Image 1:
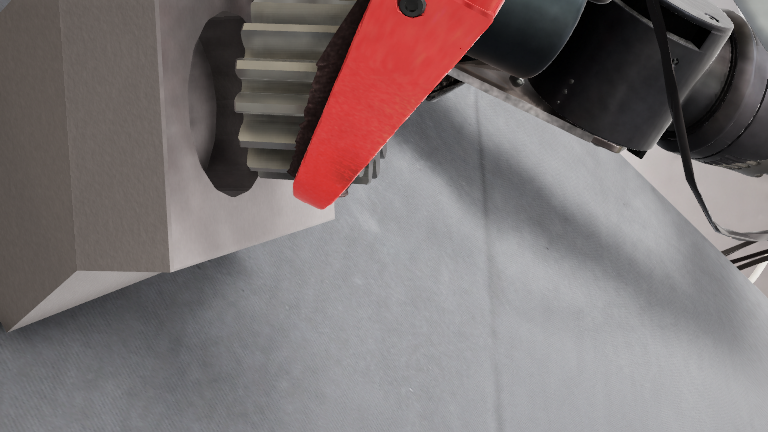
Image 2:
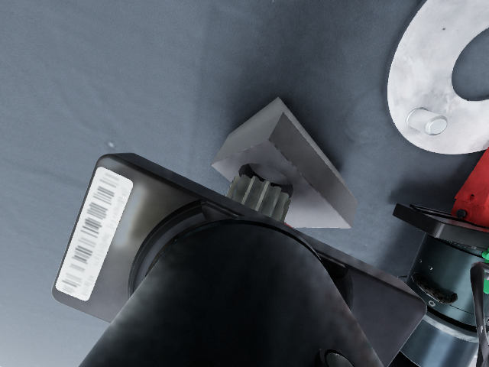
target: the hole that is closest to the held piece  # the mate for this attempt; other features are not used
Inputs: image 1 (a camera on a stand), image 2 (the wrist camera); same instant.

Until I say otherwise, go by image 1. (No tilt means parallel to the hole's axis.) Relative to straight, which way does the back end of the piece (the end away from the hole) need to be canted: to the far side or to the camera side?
Camera side
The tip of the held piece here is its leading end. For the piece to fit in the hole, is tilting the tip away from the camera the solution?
Yes
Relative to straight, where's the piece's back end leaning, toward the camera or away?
It's leaning away from the camera.
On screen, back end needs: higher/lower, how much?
Higher, 4°
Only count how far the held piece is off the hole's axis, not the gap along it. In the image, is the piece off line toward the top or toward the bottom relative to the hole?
Toward the top
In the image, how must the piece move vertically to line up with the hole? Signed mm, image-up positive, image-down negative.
-4.2 mm
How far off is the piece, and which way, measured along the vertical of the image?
4.2 mm toward the top
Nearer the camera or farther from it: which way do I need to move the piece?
Farther from it.
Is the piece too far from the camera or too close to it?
Too close to the camera, by 2.8 mm.
